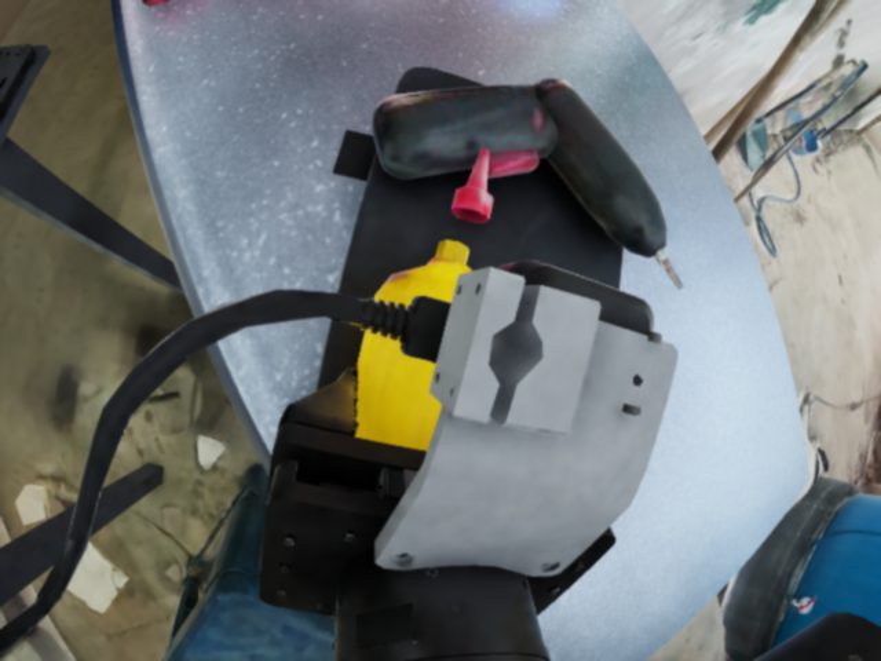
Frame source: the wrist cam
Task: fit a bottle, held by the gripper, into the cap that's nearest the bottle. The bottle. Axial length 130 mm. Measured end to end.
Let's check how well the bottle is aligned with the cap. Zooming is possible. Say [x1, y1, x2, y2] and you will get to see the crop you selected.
[370, 150, 550, 330]
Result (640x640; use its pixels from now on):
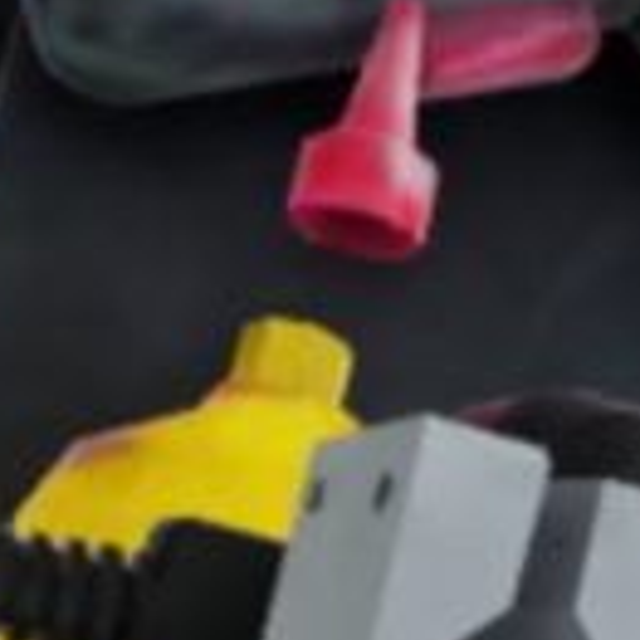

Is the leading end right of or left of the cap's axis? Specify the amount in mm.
left, 3 mm

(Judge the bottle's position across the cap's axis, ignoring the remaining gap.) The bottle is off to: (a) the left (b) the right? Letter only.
a

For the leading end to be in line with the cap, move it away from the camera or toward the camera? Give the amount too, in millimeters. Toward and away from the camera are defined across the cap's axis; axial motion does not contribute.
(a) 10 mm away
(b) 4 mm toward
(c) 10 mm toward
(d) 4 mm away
d

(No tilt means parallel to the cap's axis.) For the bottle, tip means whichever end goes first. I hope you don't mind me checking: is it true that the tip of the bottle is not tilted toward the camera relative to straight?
Yes
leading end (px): x=297, y=344
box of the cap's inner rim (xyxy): [295, 206, 411, 254]
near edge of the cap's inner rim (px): x=359, y=211
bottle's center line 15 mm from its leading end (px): x=272, y=444
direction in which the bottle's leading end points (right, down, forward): [0.24, -0.95, 0.20]
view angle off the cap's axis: 71°
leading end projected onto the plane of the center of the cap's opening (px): x=332, y=215
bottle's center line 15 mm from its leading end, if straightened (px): x=269, y=448
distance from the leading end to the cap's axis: 5 mm
